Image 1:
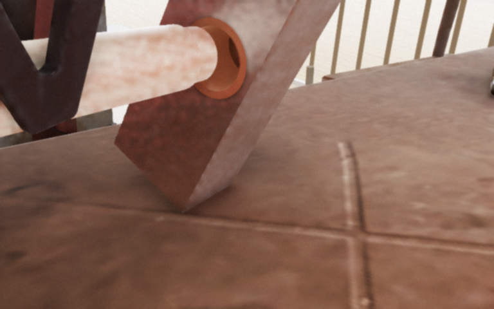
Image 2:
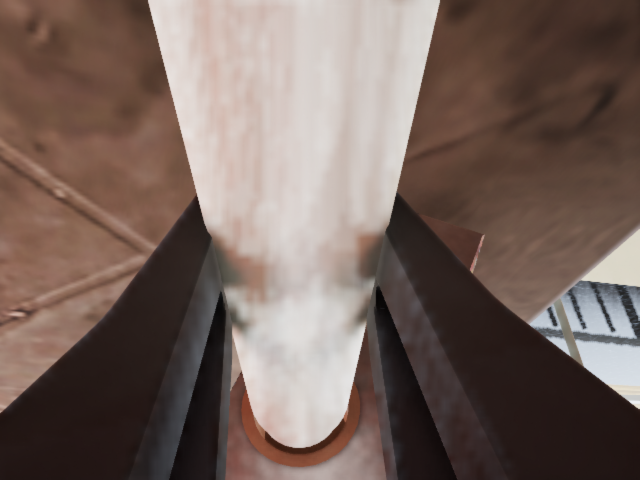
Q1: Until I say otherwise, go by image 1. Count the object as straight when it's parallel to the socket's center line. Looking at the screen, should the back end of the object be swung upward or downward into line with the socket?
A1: downward
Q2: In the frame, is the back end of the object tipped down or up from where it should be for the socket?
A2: up
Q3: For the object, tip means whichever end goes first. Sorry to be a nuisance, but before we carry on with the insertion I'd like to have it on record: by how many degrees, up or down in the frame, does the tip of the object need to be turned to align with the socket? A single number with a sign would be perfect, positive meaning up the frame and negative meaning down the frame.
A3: +4°
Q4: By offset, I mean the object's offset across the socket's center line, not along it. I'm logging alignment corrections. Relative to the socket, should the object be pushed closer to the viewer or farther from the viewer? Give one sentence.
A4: It should be pushed farther from the viewer.
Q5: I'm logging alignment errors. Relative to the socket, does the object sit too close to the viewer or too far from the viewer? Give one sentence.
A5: It sits too close to the viewer.
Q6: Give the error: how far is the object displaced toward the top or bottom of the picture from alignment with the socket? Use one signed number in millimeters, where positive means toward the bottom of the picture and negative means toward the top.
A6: -3 mm
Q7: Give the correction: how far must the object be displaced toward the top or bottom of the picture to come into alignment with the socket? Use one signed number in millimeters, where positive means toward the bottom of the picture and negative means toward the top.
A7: +3 mm
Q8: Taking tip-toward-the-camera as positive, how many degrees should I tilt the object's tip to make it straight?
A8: -2 degrees
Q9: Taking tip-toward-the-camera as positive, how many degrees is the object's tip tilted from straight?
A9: 2 degrees
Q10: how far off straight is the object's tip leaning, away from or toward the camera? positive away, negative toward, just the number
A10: -2°
